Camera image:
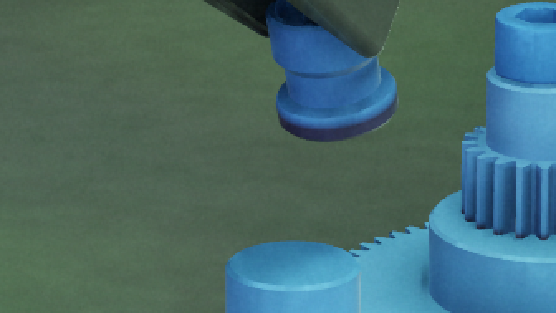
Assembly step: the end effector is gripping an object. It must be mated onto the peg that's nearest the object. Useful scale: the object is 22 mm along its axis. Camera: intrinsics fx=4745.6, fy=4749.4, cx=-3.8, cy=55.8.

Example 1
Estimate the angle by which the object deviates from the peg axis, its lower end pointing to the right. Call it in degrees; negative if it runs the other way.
8
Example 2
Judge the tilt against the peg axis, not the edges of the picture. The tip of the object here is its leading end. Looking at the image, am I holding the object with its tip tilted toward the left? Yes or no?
No
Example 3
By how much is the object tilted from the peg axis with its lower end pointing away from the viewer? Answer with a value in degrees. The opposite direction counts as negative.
10
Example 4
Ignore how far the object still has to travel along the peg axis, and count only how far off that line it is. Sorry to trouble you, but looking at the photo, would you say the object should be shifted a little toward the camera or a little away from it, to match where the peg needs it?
toward
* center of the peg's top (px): [293, 263]
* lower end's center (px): [339, 113]
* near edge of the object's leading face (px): [341, 142]
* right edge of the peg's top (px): [361, 263]
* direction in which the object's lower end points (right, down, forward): [0.18, 0.87, 0.46]
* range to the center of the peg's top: 56.2 cm
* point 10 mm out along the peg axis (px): [293, 183]
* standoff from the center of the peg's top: 16.4 mm
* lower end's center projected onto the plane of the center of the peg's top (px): [339, 243]
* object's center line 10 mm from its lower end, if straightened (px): [339, 32]
